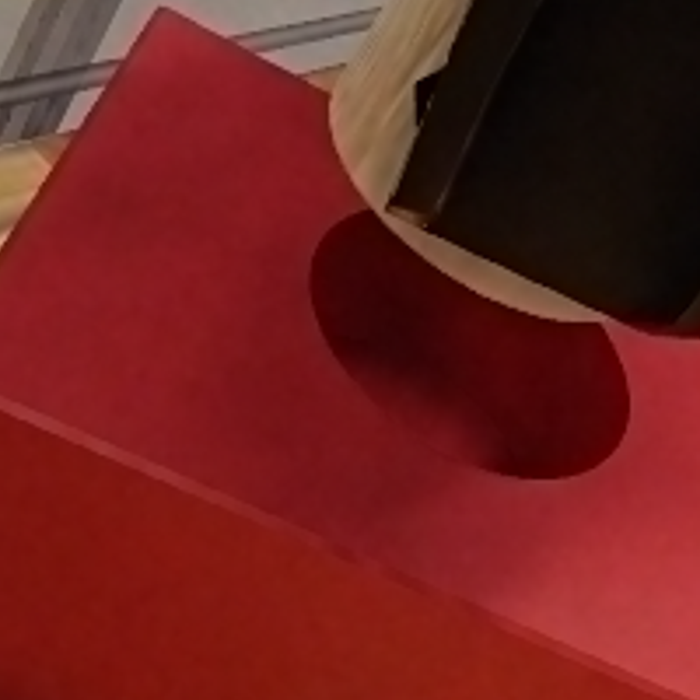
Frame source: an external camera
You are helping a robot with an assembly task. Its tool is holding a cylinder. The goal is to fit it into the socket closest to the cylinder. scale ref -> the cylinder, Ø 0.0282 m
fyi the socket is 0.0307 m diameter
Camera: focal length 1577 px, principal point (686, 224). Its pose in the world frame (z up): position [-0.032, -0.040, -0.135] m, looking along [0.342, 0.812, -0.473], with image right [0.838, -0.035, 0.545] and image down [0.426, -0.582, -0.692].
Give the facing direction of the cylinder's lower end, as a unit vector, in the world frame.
[-0.01, -0.01, -1.00]
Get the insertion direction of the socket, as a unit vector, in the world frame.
[0.00, 0.00, -1.00]
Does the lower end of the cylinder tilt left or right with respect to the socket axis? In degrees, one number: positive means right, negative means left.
-1
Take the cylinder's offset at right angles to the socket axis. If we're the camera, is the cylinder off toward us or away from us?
toward us
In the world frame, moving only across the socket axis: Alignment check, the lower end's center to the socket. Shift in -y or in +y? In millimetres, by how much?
+y, 5.8 mm
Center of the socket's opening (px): (477, 334)
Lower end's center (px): (498, 186)
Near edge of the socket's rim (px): (411, 433)
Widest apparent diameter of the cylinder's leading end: 378 px
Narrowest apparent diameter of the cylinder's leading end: 191 px
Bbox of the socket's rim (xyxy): [309, 207, 629, 479]
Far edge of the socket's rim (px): (530, 254)
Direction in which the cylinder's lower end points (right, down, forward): [-0.55, 0.69, 0.46]
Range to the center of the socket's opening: 13.6 cm
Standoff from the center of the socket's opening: 18.0 mm
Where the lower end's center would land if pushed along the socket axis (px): (389, 342)
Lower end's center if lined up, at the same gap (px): (585, 186)
